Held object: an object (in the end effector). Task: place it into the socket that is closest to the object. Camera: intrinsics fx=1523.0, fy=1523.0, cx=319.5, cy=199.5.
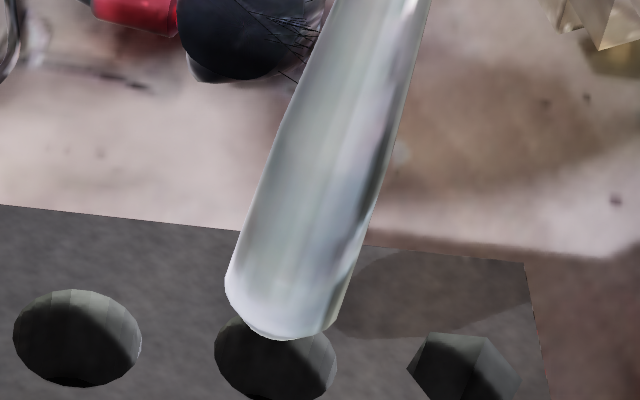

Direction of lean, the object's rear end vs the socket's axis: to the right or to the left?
Right
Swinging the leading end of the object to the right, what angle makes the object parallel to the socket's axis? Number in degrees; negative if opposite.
+2
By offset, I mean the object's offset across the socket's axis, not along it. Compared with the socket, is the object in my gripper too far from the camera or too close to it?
It's too far from the camera.
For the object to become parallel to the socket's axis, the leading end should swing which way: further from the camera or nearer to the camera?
Further
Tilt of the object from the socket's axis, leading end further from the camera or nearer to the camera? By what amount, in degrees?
Nearer, 3 degrees
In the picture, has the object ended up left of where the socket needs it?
Yes
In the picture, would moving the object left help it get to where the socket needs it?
No
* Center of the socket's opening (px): [275, 356]
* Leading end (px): [275, 314]
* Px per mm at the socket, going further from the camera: 2.7
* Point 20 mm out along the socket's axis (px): [289, 308]
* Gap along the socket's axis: 13.1 mm
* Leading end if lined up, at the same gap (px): [284, 325]
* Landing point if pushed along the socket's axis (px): [266, 345]
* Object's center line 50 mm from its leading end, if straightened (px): [312, 183]
